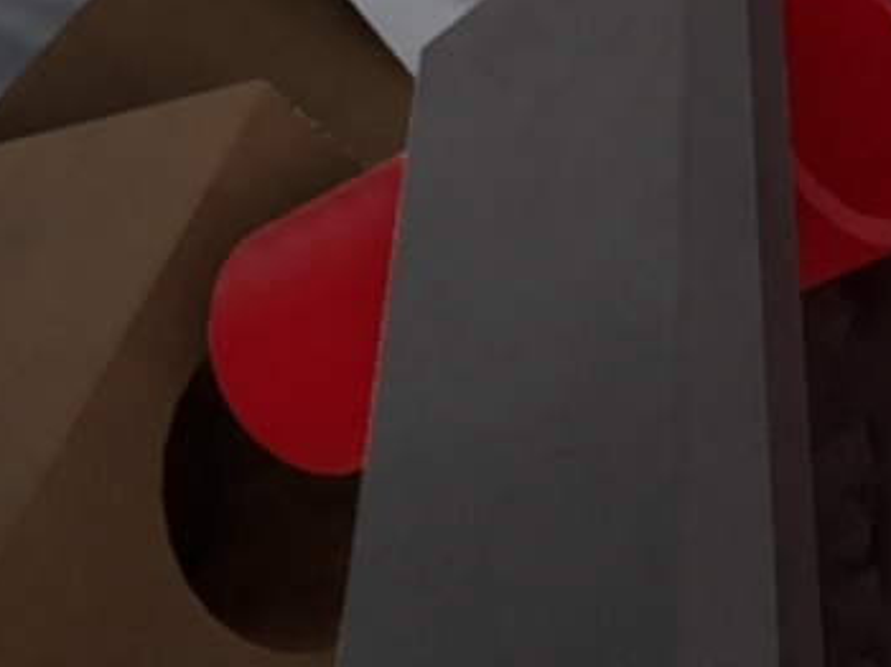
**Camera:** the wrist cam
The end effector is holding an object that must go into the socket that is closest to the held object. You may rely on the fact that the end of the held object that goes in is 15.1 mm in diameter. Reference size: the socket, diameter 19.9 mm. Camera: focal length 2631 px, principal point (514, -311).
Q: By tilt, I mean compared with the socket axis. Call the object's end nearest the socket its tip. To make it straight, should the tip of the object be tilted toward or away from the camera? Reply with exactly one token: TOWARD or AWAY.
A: AWAY
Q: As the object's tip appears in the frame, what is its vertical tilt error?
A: Tip tilted down
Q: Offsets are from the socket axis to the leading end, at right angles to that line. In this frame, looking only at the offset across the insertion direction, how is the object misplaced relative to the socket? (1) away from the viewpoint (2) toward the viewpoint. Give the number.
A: 2
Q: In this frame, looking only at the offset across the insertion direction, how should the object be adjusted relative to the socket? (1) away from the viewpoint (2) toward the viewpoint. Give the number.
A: 1
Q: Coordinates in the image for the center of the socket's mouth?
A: (306, 477)
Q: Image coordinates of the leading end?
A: (304, 350)
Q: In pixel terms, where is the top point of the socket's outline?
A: (300, 306)
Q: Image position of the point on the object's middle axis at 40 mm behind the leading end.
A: (793, 120)
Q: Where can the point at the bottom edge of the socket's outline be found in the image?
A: (314, 653)
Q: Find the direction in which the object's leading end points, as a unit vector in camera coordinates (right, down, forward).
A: [-0.65, 0.44, 0.62]
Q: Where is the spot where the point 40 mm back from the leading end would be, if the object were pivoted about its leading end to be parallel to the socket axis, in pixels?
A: (763, 305)
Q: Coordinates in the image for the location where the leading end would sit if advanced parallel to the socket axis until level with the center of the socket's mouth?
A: (262, 354)
